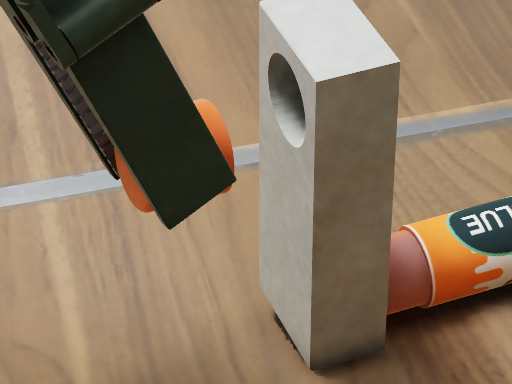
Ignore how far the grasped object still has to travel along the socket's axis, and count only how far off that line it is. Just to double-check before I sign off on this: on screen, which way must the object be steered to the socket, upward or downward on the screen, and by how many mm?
Upward, 8 mm
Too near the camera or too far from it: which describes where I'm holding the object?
Too near the camera.
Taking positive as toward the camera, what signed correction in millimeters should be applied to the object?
-6 mm
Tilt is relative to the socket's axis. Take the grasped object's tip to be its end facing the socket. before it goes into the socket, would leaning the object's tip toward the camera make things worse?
no
